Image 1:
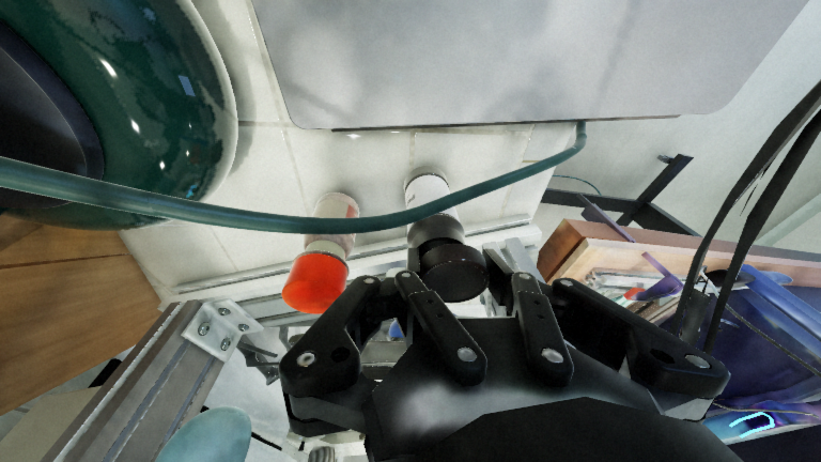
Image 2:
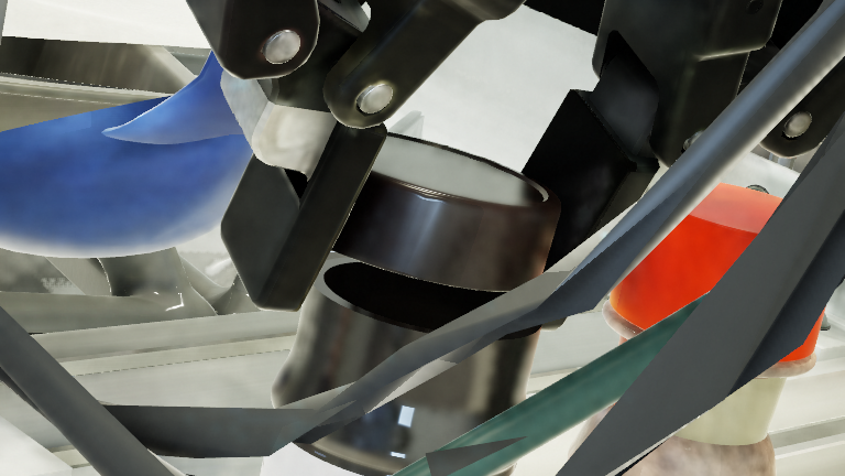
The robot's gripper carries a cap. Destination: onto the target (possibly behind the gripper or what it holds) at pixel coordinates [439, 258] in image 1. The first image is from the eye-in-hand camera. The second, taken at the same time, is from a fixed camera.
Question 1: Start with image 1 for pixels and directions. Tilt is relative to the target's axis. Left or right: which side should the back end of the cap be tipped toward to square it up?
Right
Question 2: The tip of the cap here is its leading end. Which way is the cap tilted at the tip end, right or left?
Right
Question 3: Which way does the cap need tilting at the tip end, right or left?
Left
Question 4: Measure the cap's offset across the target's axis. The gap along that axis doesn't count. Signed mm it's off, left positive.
-6.4 mm
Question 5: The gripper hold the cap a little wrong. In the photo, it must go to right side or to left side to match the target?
Left side
